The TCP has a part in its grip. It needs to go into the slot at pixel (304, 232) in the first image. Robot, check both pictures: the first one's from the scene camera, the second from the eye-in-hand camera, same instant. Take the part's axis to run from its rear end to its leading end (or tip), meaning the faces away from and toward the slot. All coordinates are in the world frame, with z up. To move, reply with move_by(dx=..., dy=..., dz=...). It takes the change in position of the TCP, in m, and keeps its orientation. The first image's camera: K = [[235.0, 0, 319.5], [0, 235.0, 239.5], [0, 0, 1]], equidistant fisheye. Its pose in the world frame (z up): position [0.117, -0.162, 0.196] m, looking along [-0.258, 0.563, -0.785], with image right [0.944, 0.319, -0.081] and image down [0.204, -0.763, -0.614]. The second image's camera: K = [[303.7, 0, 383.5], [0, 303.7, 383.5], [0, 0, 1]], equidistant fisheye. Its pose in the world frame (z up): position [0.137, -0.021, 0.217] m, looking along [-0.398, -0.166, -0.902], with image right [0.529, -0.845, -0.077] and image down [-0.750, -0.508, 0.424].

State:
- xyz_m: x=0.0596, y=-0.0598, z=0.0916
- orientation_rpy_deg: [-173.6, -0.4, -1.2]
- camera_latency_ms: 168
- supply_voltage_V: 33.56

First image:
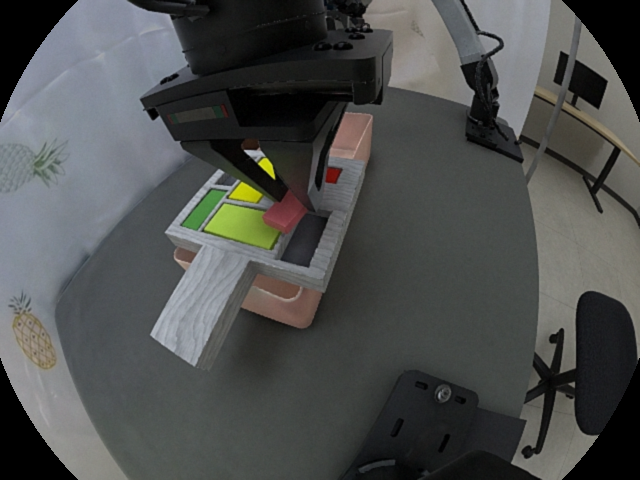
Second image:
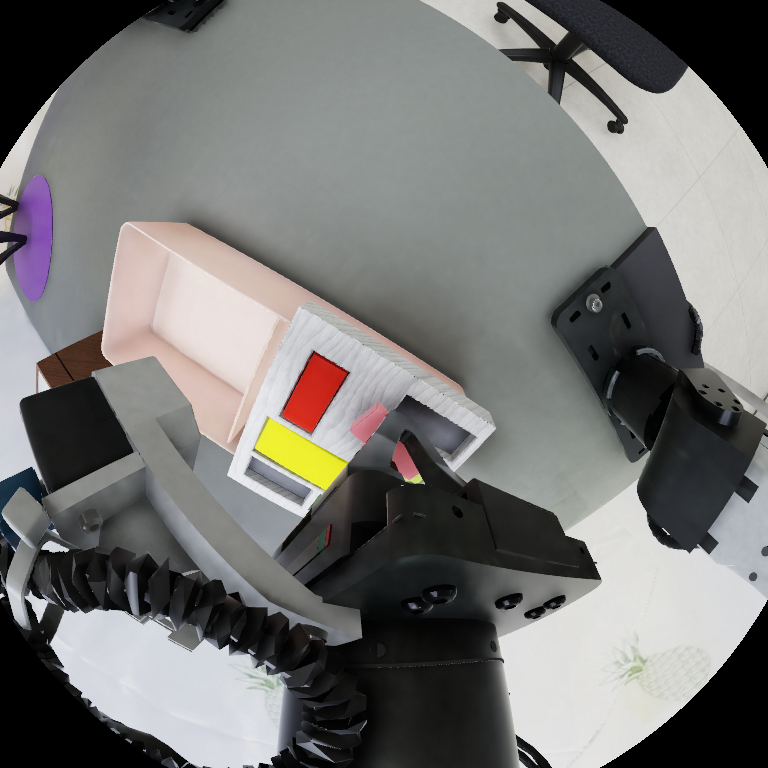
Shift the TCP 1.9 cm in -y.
move_by(dx=0.0000, dy=-0.0190, dz=0.0000)

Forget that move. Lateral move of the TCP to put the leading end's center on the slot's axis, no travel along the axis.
move_by(dx=0.0113, dy=-0.0149, dz=0.0000)

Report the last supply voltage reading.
33.56 V
